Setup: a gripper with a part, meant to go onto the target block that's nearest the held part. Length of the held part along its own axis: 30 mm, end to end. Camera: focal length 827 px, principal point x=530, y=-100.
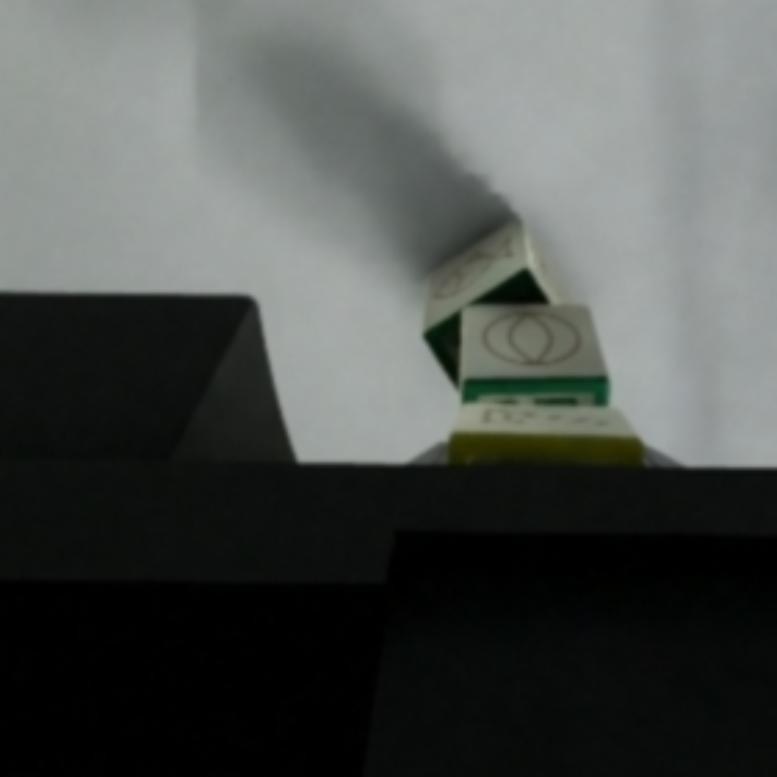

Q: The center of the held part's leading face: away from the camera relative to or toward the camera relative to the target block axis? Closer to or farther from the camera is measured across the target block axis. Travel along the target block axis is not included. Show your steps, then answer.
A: Leading end at x=539, y=501, target block at x=534, y=452
Gap along the axis ≈ 18.7 mm
Pushed straight on, it lands at x=531, y=432
Its miss has a component of 20.5 px toward the camera
Scale that way ≈ 4.92 px/mm
Offset = 20.5 / 4.92 = 4.2 mm
So: toward

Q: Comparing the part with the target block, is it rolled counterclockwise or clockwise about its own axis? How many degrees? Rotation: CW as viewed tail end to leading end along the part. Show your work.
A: Across its leading end, its midline runs from x=455, y=499 to x=624, y=504
Matched to the target block, that would run from x=455, y=500 to x=624, y=503
So it's rolled about 1° clockwise
So: clockwise, 1°

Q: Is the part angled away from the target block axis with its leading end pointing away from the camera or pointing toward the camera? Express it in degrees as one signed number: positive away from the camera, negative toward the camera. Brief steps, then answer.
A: If it were straight, the part would be seen about 37° from end-on
It's seen about 12° from end-on
Its tail end leans 37 - 12 = 25° toward the camera, so its leading end points away from the camera
So: +25

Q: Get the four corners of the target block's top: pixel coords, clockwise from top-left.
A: x=460, y=379, x=612, y=377, x=607, y=524, x=456, y=528

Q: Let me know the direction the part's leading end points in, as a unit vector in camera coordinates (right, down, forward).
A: [-0.01, 0.40, 0.91]
